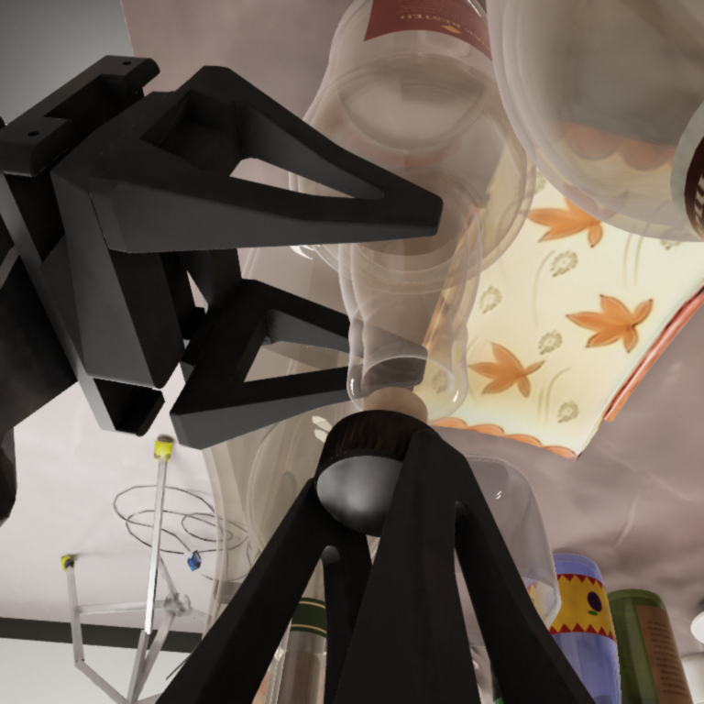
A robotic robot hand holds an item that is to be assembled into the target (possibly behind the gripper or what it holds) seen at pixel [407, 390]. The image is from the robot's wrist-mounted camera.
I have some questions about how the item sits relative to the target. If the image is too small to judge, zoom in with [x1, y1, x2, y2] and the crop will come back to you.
[330, 250, 610, 530]
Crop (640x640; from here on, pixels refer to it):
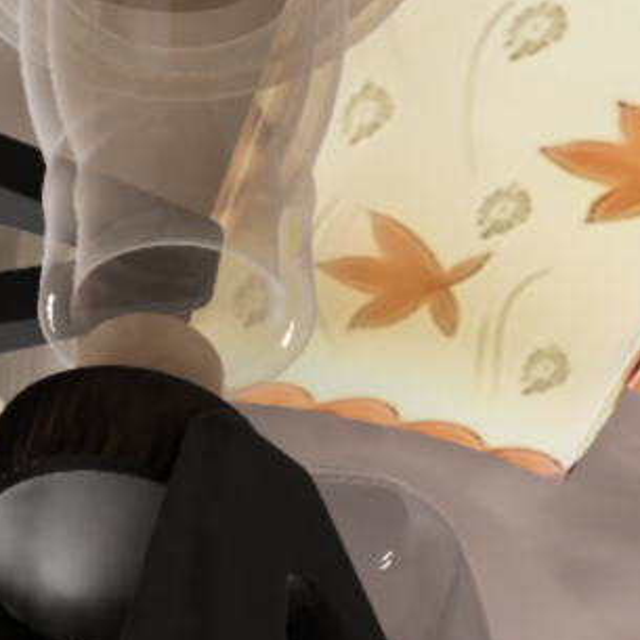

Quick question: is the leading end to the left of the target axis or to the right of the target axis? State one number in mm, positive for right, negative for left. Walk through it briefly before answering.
Leading end at (151, 362), target at (176, 321)
Gap along the axis ≈ 6.2 mm
Pushed straight in, it lands at (153, 319)
Its miss has a component of 23.2 px left
Scale that way ≈ 9.29 px/mm
Offset = 23.2 / 9.29 = 2.5 mm
=> -2.5

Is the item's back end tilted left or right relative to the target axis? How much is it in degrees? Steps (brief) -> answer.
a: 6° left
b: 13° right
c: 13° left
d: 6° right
Leading end at (151, 362)
20 mm back along its center line: (123, 507)
If it were straight, that would be at (145, 523)
The difference has a component of 22.6 px left
At about 10.59 px/mm, that's 22.6 / 10.59 = 2.1 mm
Its back end leans asin(2.1 / 20) = 6° that way, so its leading end points right
=> a

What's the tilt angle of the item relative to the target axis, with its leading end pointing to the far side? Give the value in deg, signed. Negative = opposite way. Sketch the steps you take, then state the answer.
If it were straight, the item would be seen about 50° from end-on
It's seen about 44° from end-on
Its back end leans 50 - 44 = 6° to the near side, so its leading end points to the far side
=> 6

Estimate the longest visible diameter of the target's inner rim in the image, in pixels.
214

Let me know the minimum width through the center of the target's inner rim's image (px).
142

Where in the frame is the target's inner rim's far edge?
(173, 389)

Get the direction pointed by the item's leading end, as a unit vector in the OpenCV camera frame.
[0.19, -0.61, 0.77]
